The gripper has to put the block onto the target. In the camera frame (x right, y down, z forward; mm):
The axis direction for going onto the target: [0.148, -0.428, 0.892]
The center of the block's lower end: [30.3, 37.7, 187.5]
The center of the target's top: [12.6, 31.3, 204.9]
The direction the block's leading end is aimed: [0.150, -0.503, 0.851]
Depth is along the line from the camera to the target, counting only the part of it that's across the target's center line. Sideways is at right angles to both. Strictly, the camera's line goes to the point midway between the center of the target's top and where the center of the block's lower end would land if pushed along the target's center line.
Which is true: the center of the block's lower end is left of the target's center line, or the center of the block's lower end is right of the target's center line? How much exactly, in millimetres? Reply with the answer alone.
20.2 mm right

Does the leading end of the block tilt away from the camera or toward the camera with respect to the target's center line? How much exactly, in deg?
5 degrees toward

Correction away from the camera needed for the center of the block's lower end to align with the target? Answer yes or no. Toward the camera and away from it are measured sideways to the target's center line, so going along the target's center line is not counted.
yes
